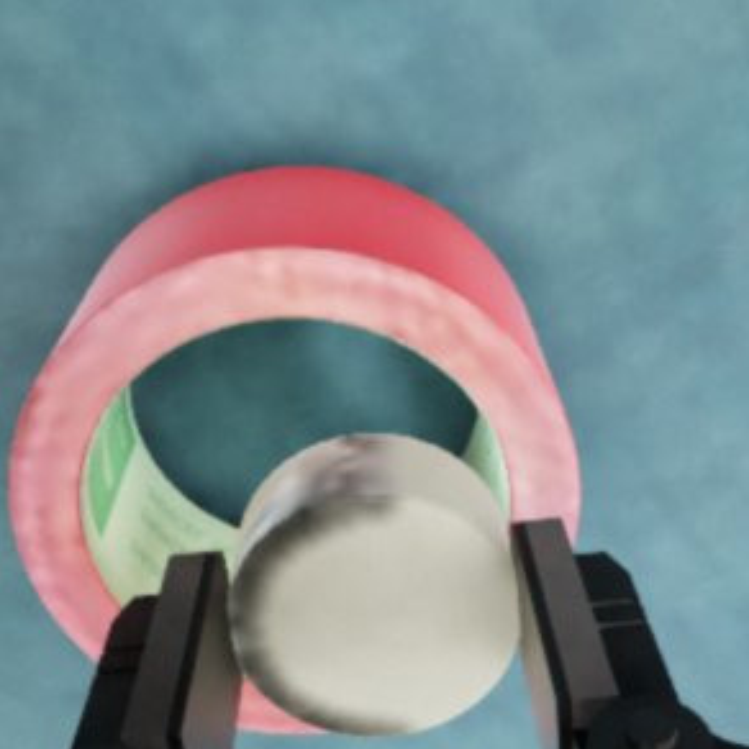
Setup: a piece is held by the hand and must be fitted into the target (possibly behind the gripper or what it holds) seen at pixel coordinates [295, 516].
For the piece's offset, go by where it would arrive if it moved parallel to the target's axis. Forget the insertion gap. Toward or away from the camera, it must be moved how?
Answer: Away from the camera

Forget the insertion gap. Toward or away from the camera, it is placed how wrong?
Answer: Too much toward the camera

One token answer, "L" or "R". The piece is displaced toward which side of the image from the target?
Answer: R

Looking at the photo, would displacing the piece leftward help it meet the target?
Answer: Yes

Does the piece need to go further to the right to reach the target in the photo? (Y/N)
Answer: N
